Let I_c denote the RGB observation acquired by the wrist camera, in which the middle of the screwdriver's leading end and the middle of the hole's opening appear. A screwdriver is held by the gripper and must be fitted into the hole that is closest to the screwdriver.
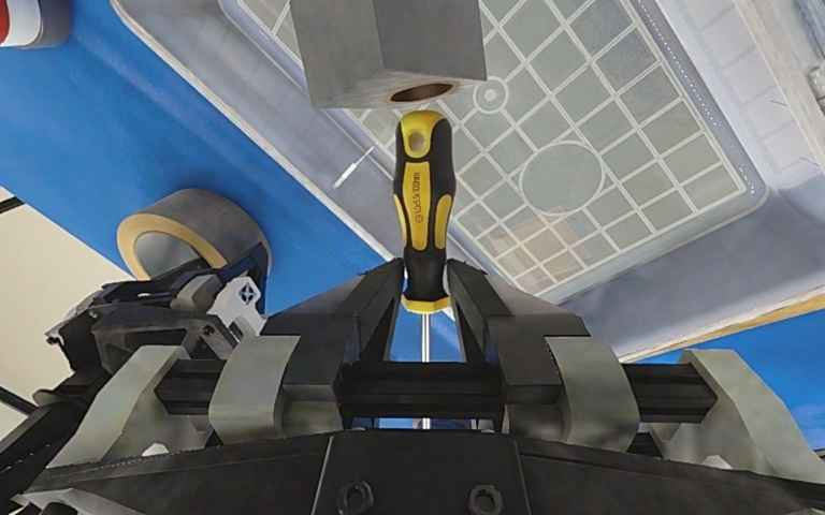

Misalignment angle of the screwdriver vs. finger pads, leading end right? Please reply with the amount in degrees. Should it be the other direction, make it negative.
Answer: 0.3
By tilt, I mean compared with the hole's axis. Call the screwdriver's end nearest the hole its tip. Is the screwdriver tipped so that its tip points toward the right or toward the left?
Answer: Its tip points toward the right.
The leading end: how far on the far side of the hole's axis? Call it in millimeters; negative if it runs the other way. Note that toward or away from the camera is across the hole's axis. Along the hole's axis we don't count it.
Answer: -0.3
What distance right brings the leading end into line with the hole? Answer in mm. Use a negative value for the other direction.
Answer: 0.0
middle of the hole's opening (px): (421, 93)
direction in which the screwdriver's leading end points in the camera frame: [-0.01, -0.98, -0.21]
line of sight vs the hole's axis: 78.1°
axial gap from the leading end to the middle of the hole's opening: 6.9 mm
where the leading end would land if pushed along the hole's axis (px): (421, 93)
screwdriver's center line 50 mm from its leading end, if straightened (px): (441, 227)
